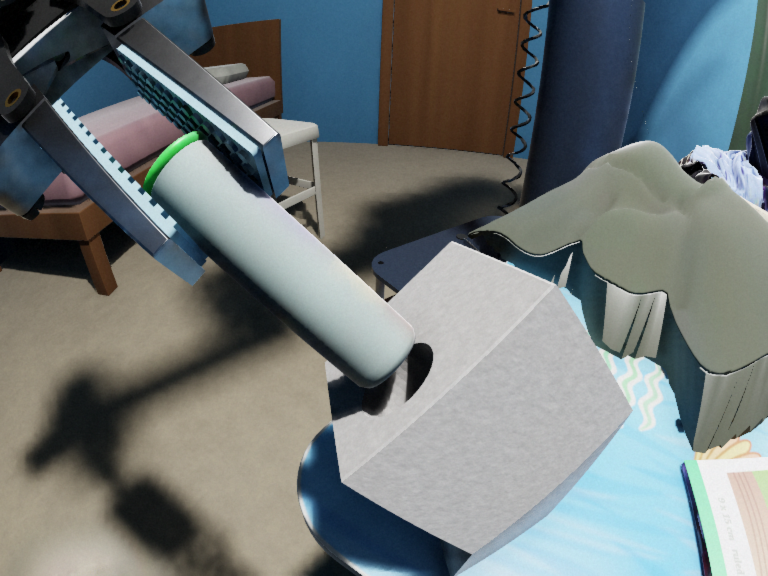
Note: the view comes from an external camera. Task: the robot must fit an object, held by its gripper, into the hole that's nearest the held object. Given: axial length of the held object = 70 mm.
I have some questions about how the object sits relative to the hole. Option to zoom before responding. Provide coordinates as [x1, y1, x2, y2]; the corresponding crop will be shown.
[170, 100, 550, 480]
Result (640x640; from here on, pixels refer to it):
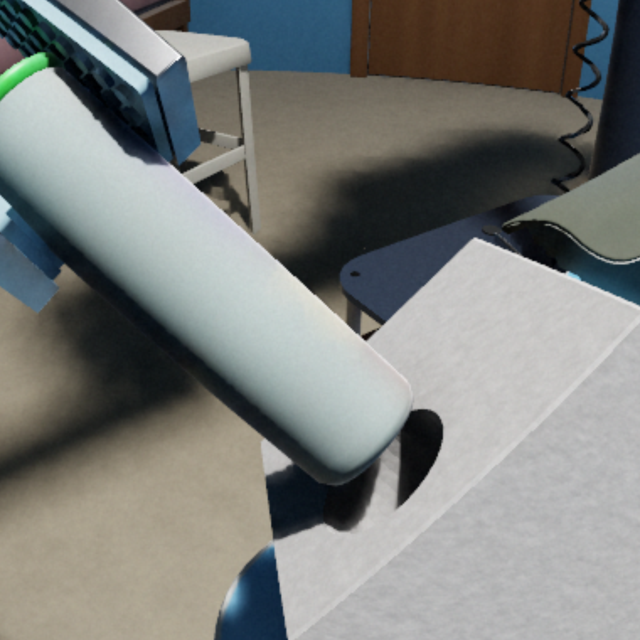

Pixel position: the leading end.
(370, 438)

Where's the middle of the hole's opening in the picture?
(380, 470)

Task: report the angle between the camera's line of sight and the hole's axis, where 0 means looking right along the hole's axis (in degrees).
61°

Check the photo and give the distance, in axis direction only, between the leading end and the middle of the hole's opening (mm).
4 mm

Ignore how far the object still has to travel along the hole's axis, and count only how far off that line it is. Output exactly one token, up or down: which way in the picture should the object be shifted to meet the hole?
down

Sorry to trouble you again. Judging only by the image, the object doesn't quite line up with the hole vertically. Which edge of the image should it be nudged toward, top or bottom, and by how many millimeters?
Bottom, 2 mm

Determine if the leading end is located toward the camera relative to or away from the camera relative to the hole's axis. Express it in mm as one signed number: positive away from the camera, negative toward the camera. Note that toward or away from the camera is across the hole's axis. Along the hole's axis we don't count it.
2

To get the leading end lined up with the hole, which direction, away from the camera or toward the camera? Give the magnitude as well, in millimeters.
Toward, 2 mm

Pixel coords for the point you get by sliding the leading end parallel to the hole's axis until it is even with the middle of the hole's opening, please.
(387, 453)

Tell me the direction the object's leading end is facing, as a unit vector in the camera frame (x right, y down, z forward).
[0.72, 0.67, 0.18]

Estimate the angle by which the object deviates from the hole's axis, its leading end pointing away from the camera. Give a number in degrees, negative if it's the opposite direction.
-8

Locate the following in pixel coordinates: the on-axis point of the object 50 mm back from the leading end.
(103, 197)
